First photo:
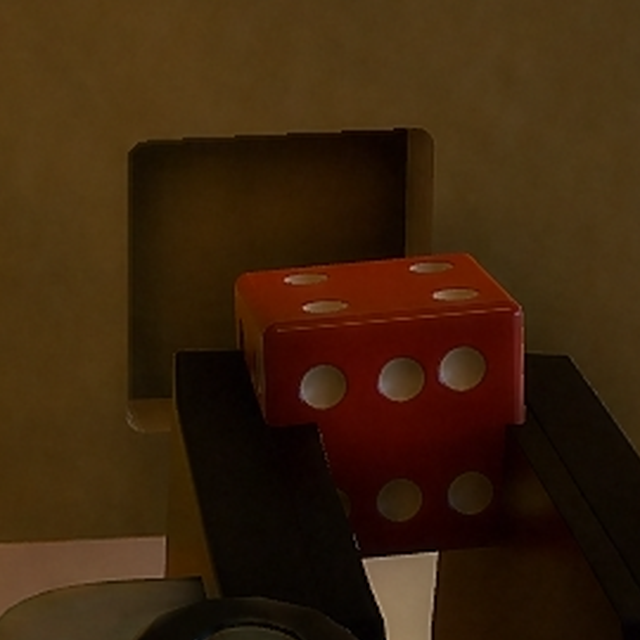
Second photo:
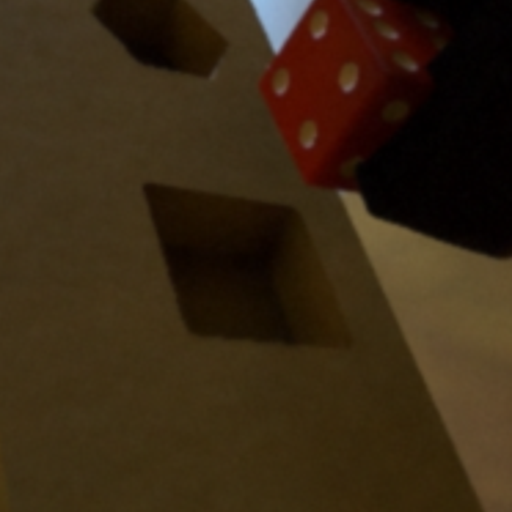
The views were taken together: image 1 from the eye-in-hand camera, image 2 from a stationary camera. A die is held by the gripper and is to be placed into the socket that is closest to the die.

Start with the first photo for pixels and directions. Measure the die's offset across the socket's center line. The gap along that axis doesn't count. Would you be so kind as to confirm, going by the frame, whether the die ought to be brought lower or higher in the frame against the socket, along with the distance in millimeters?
Higher, 2.2 mm
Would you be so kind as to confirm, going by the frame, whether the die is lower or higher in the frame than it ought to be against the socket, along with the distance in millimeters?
Lower, 2.2 mm
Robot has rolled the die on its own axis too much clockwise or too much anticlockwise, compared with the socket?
anticlockwise
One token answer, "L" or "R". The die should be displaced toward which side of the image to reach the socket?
L
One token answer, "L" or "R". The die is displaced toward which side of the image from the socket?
R
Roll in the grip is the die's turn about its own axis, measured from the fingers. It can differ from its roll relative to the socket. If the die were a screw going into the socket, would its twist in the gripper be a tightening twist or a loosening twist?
It would be a loosening twist of 5 degrees.
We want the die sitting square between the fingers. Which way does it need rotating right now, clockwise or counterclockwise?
It needs rotating clockwise, by 5°.
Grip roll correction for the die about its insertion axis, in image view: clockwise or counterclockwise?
clockwise
